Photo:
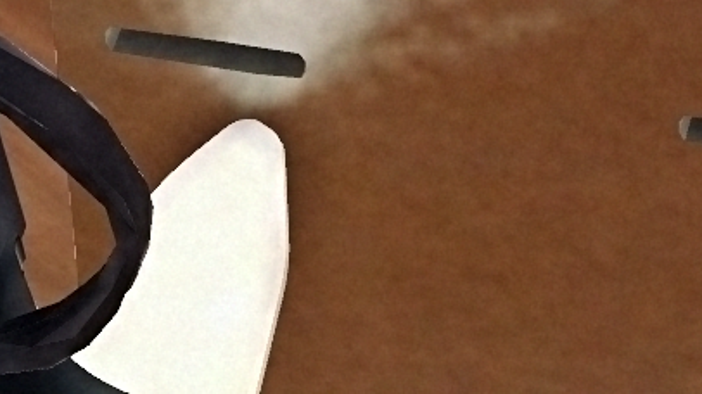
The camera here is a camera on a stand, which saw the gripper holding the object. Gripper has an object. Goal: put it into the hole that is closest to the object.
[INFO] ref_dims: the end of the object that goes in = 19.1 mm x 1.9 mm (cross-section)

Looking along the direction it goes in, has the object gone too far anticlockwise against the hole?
Yes

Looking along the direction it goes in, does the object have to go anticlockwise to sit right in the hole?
No

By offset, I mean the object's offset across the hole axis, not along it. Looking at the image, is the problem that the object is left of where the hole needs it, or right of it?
It's right of it.

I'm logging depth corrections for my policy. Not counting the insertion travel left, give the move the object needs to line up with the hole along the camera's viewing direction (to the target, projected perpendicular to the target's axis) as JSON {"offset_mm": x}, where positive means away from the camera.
{"offset_mm": -5.4}

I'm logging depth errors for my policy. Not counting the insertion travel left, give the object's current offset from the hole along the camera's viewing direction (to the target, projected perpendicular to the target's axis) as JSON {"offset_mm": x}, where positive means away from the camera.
{"offset_mm": 5.4}

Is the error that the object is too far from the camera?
Yes
